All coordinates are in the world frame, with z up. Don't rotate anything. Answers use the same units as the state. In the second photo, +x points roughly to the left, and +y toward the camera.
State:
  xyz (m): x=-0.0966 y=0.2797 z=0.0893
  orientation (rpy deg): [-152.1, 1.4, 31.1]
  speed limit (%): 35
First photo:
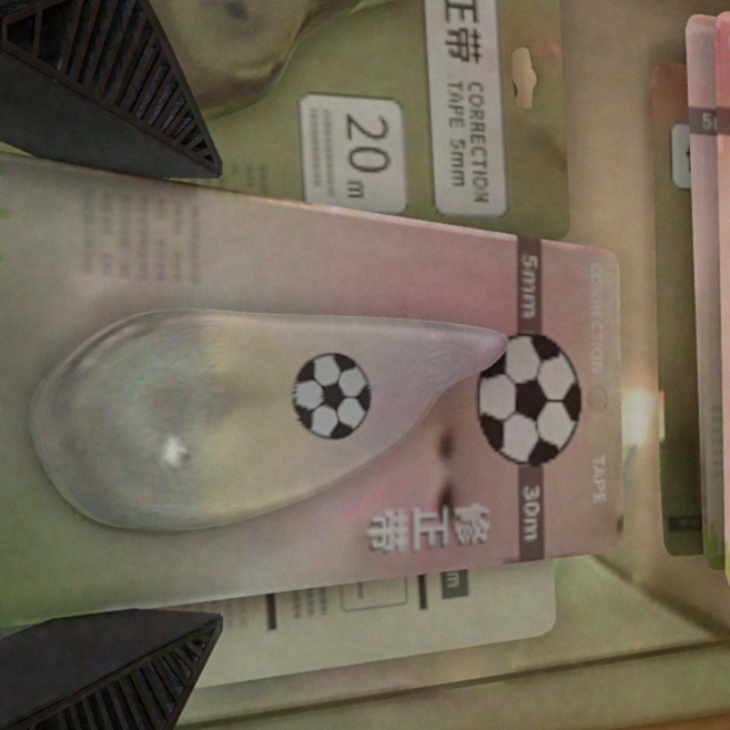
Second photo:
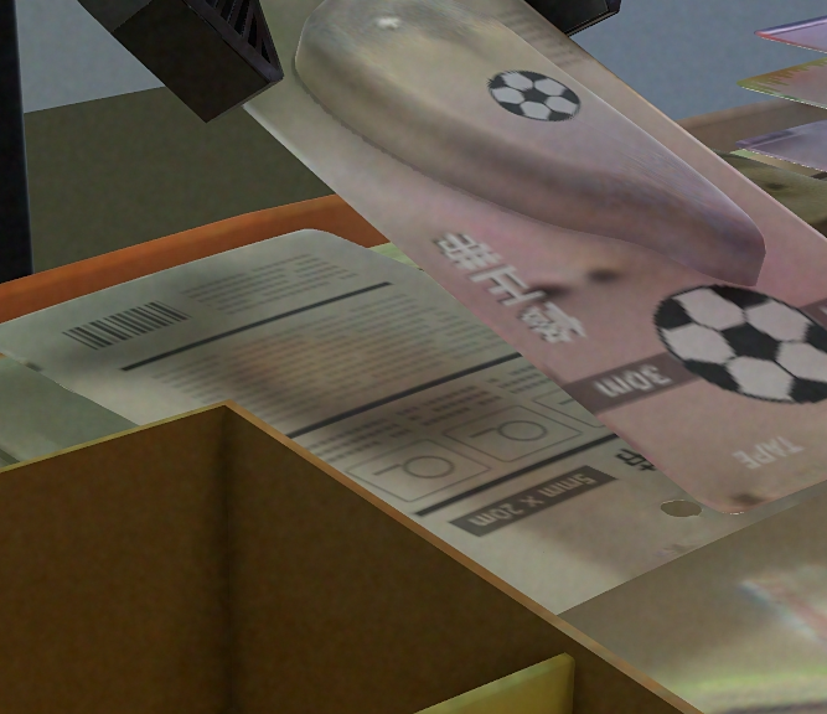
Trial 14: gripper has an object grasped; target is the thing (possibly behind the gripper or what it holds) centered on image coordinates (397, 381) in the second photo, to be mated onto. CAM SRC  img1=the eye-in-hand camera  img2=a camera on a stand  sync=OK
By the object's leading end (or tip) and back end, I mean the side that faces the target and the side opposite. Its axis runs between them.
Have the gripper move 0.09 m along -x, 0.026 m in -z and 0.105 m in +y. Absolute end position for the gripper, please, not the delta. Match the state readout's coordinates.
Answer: x=-0.1866 y=0.3847 z=0.0633
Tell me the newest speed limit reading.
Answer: 35%
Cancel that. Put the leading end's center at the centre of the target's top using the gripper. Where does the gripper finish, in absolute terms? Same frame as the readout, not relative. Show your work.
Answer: Now at x=-0.0966 y=0.2797 z=0.0893
Move by x=0.0279 y=-0.0034 z=-0.0380
x: -0.0966 + 0.0279 = -0.0687
y: 0.2797 - 0.0034 = 0.2763
z: 0.0893 - 0.0380 = 0.0513
Answer: x=-0.0687 y=0.2763 z=0.0513
